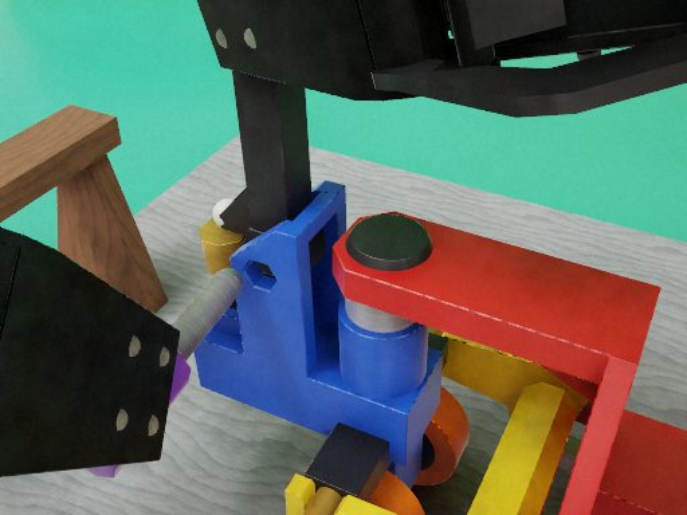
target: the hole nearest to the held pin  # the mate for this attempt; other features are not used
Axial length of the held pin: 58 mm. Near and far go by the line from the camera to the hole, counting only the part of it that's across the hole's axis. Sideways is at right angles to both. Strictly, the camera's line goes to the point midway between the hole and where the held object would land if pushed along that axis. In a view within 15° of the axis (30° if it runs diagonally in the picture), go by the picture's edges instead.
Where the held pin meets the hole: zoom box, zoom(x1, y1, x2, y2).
zoom(130, 200, 310, 380)
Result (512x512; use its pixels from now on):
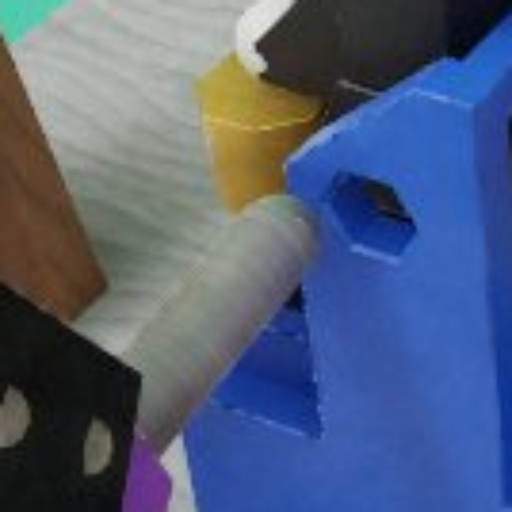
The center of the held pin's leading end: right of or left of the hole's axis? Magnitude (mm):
left, 4.8 mm
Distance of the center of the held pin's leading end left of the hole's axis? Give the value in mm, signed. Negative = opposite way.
4.8
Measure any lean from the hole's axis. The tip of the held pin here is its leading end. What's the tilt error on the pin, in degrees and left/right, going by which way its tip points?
3.8° left
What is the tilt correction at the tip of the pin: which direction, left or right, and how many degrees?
Right, 3.8°
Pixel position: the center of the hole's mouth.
(370,217)
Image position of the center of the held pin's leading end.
(294,219)
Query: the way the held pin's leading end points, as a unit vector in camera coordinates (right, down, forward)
[0.43, -0.61, 0.66]
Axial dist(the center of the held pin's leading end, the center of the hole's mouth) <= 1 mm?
no
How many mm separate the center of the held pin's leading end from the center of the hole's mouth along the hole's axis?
3.5 mm
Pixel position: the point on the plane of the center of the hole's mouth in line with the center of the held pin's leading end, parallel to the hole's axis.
(315,197)
